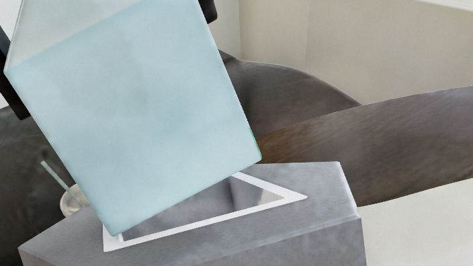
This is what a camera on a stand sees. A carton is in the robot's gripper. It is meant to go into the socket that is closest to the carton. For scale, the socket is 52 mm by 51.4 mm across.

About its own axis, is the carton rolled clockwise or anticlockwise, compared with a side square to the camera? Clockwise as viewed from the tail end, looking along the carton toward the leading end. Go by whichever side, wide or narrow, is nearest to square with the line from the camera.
anticlockwise
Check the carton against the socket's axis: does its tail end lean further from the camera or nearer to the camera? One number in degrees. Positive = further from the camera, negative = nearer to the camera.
-11
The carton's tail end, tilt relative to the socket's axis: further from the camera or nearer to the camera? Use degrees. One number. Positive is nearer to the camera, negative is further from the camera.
11
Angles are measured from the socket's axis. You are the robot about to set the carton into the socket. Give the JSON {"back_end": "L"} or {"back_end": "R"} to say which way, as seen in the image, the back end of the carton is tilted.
{"back_end": "L"}
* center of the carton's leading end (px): (170, 176)
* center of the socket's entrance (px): (184, 201)
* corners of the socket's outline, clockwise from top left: (112, 204), (227, 174), (286, 197), (119, 243)
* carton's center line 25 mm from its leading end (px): (137, 113)
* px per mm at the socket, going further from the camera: 0.7
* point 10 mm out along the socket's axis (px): (178, 175)
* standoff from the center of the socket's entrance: 10 mm
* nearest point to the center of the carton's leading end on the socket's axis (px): (178, 174)
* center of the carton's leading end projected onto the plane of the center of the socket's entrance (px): (176, 203)
